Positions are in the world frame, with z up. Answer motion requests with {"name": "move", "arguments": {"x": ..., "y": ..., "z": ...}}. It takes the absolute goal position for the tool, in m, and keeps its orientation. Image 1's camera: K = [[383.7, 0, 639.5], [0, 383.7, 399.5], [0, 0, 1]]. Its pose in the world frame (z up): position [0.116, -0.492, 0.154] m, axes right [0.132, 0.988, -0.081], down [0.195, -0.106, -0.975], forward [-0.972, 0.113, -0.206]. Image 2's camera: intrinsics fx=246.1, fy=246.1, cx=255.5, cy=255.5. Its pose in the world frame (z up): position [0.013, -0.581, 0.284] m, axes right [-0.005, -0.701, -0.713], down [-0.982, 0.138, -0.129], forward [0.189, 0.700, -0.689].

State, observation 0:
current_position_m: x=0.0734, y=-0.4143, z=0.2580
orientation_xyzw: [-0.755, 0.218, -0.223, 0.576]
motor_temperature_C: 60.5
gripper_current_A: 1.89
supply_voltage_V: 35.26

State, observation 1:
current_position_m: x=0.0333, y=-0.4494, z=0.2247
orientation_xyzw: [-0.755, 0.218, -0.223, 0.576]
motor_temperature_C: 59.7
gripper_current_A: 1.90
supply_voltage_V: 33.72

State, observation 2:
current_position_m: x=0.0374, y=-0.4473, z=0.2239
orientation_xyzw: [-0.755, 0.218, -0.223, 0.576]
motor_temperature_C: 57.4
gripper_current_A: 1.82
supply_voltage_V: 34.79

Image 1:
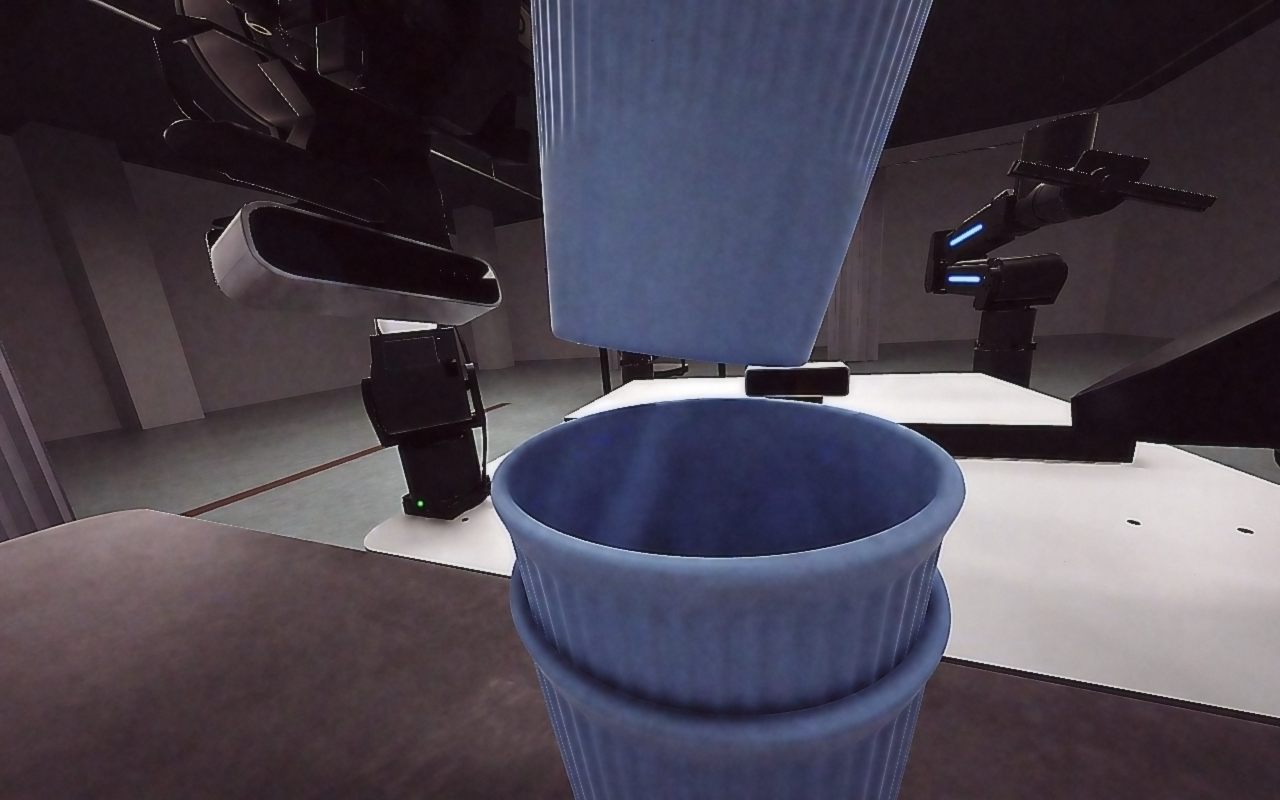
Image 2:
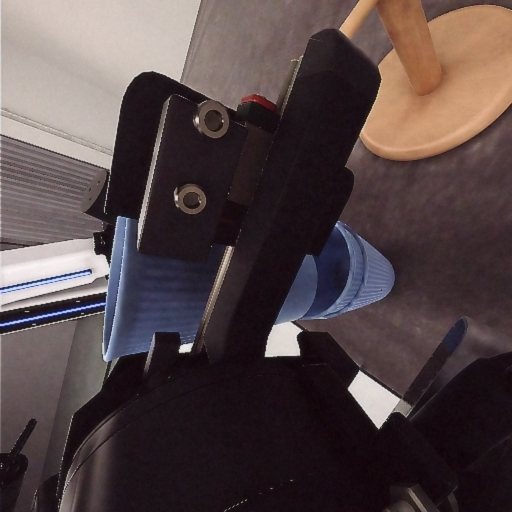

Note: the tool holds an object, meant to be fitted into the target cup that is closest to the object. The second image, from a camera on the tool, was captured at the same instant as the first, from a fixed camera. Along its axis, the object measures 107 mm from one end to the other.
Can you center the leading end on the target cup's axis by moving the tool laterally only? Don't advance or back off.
{"name": "move", "arguments": {"x": 0.0507, "y": -0.4458, "z": 0.2239}}
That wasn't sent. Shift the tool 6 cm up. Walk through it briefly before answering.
Now at x=0.0374, y=-0.4473, z=0.2239
Move by x=0.0000, y=0.0000, z=0.0600
x: 0.0374 + 0.0000 = 0.0374
y: -0.4473 + 0.0000 = -0.4473
z: 0.2239 + 0.0600 = 0.2839
Final answer: {"name": "move", "arguments": {"x": 0.0374, "y": -0.4473, "z": 0.2839}}
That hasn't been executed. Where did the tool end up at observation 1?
x=0.0333, y=-0.4494, z=0.2247
